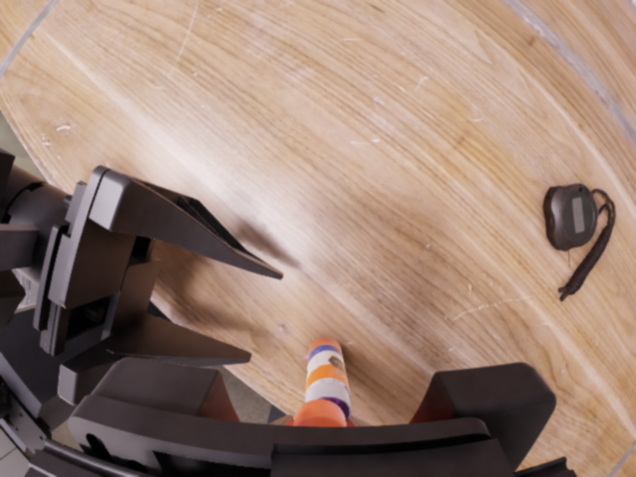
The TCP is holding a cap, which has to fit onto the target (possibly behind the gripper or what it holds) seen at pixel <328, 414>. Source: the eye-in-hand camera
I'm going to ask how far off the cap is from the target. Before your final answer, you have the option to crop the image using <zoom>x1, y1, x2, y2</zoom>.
<zoom>280, 357, 400, 477</zoom>
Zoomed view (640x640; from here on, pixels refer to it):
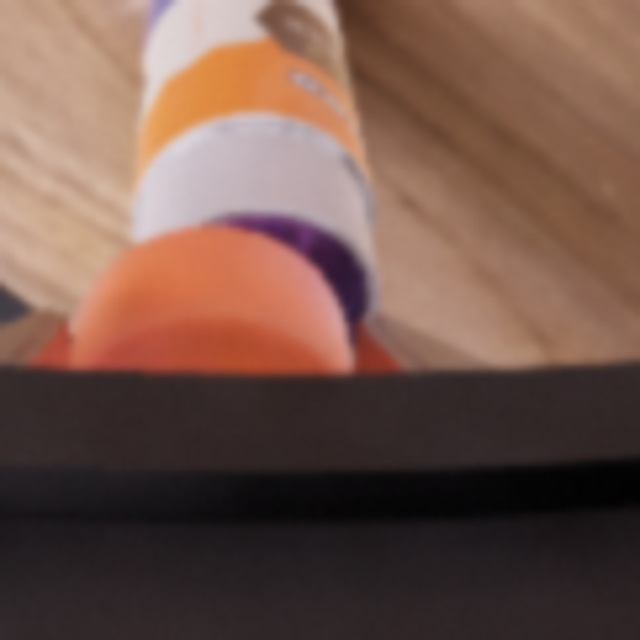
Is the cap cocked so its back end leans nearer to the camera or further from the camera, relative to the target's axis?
Nearer
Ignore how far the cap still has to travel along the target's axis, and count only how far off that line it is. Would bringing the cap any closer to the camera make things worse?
No
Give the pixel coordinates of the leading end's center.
[209, 348]
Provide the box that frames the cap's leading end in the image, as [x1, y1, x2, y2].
[72, 225, 347, 464]
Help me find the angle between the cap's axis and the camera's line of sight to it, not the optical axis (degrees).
23°
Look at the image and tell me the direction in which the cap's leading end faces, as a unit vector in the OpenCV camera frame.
[0.00, 0.15, 0.99]
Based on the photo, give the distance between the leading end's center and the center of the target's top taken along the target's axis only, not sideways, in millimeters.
5.0 mm
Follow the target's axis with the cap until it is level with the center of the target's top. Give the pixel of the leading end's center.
[209, 322]
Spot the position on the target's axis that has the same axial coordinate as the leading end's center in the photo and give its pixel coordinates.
[261, 335]
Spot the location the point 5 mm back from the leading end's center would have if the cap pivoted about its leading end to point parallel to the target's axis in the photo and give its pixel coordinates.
[210, 375]
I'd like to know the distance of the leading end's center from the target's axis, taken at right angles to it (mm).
5.3 mm
